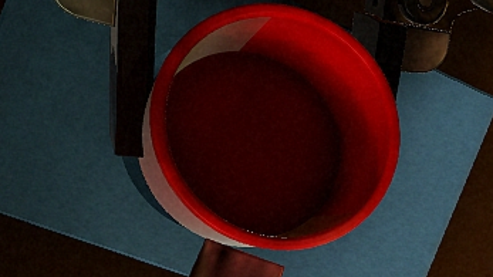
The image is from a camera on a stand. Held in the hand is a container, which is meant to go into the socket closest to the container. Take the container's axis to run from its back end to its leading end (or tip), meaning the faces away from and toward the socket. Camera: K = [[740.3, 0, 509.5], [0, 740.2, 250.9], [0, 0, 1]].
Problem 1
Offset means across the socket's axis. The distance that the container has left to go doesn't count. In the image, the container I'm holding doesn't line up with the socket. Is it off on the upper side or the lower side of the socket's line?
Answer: lower
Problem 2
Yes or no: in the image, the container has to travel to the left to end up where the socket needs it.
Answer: Yes
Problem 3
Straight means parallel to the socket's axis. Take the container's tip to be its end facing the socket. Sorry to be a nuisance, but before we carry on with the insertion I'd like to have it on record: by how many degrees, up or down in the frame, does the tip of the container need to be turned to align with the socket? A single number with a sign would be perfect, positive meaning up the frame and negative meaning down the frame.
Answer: +8°
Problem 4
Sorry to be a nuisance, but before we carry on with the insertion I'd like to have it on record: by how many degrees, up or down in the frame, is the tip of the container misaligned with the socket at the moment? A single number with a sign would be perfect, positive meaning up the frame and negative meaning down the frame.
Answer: -8°
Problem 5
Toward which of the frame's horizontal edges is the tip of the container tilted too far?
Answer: Toward the bottom edge
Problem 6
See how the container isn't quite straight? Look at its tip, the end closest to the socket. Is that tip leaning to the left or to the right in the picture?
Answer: Left
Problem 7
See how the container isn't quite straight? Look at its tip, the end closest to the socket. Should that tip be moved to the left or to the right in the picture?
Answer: Right
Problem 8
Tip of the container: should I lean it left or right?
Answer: Right.
